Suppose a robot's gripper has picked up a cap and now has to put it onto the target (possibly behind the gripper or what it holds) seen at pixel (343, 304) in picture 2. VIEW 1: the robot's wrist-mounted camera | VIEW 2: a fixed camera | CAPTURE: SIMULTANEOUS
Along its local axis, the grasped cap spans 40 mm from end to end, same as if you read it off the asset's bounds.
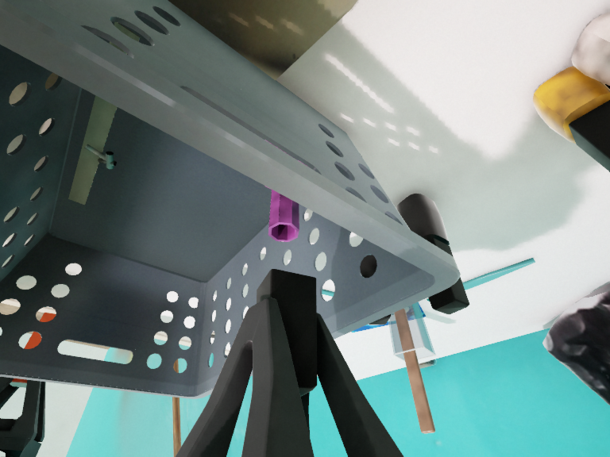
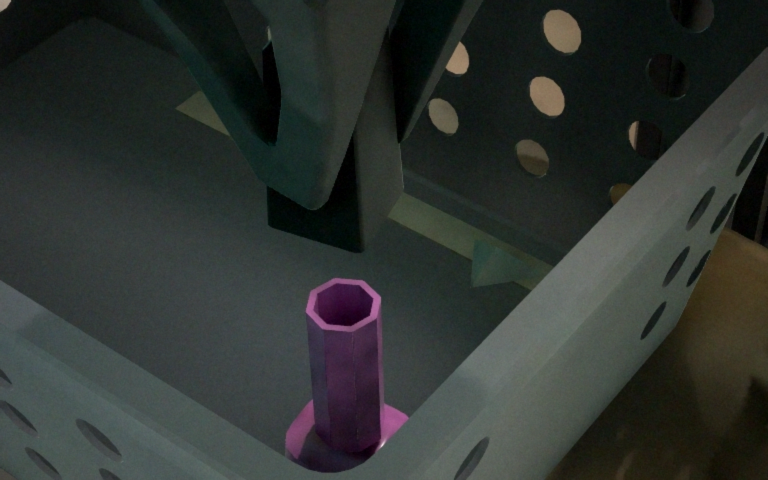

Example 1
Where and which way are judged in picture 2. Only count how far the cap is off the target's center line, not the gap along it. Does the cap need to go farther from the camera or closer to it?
Farther from the camera, by 1.6 mm.
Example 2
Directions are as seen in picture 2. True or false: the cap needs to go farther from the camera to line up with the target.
True
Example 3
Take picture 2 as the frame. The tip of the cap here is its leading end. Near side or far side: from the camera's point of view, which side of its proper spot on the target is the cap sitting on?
Near side
